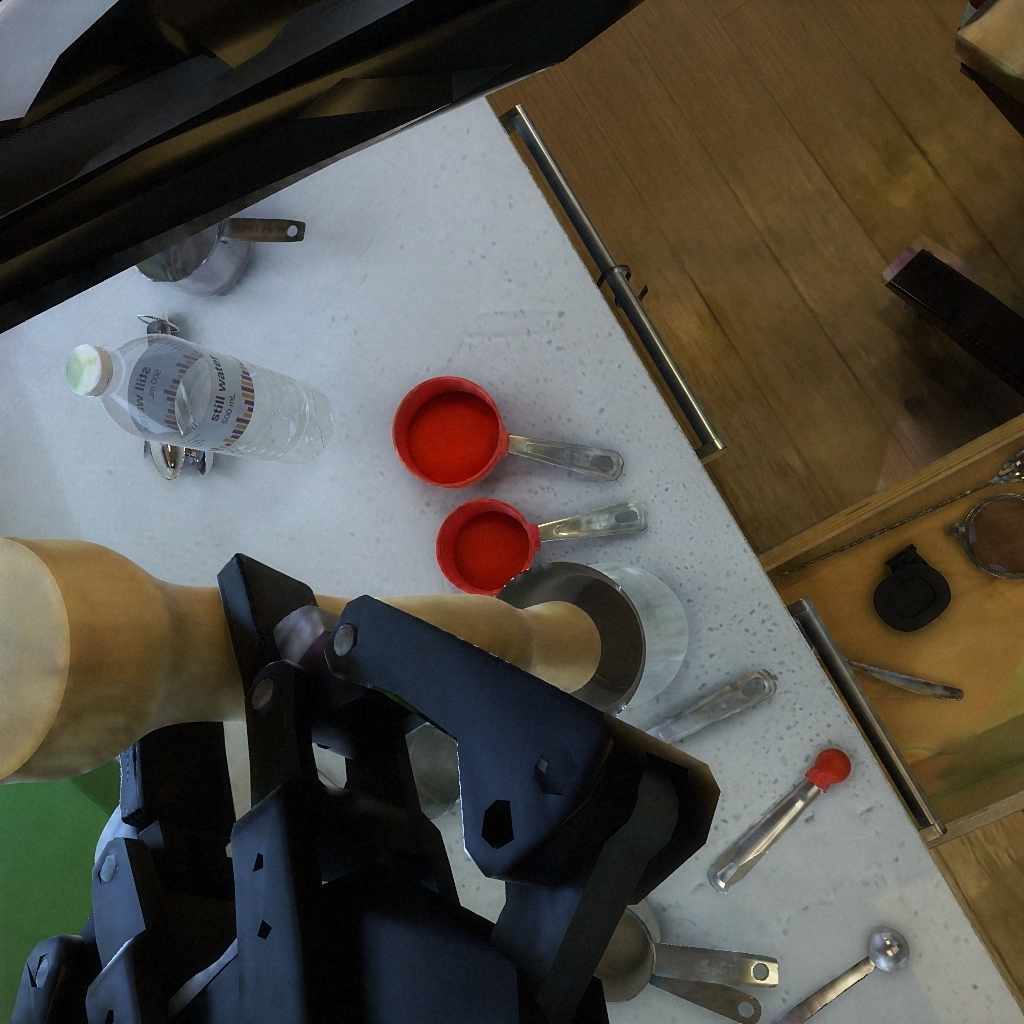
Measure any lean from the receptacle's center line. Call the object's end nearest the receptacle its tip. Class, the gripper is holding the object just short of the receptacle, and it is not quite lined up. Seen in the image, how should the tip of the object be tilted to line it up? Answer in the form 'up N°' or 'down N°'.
up 4°

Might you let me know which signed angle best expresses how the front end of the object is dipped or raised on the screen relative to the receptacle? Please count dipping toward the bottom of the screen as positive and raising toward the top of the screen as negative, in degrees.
+4°

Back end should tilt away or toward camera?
toward

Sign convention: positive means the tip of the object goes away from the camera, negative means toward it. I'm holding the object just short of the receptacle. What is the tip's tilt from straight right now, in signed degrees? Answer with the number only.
-2

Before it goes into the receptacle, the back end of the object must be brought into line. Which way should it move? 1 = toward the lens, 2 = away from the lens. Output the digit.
1
